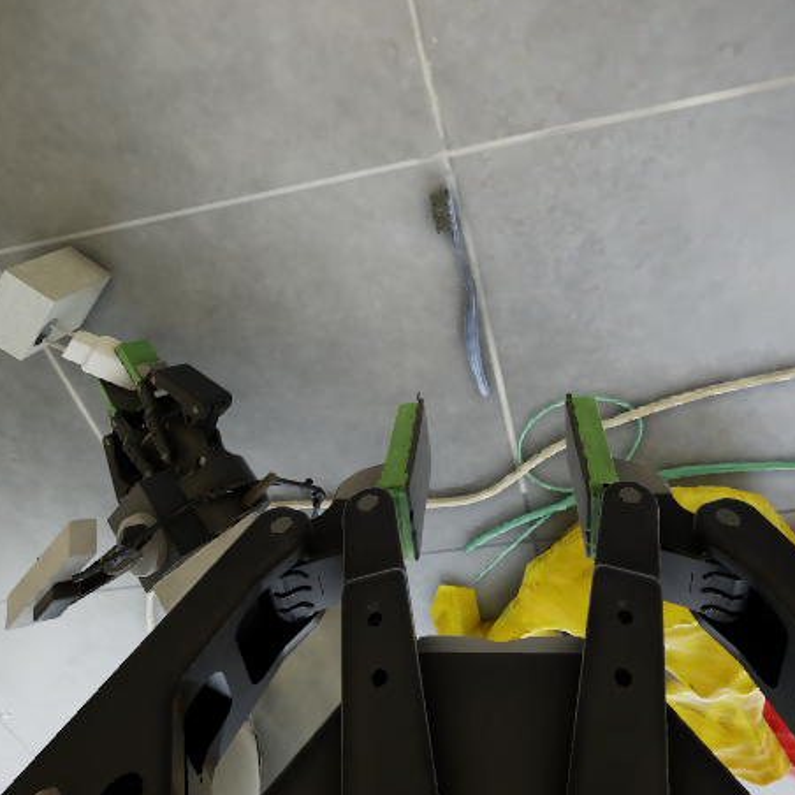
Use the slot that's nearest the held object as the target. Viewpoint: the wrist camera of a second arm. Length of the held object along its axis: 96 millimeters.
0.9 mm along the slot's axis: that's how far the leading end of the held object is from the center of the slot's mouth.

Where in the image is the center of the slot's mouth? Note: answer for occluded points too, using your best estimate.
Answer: [45, 332]
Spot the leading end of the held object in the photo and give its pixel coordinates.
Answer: [47, 332]
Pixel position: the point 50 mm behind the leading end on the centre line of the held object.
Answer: [114, 361]
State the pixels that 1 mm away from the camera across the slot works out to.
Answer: 0.4
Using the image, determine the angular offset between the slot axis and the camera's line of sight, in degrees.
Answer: 73°
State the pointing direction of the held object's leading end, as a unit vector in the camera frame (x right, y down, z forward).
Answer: [-0.75, -0.52, -0.42]
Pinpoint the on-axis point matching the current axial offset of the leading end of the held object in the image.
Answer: [46, 332]
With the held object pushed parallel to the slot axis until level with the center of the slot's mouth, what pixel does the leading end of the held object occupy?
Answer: [46, 331]
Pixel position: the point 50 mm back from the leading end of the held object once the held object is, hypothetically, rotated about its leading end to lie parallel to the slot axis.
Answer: [105, 369]
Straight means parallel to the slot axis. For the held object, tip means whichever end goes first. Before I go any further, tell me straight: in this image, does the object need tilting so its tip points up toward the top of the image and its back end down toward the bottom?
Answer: Yes
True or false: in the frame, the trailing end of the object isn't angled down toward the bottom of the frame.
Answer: True
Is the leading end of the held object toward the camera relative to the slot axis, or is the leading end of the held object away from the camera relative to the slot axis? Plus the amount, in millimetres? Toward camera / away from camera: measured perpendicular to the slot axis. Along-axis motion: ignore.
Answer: Hard to tell from this view: somewhere between 7.0 mm toward and 11.0 mm away. I'd look again from closer, or from another side.
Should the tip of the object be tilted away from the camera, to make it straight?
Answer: Yes
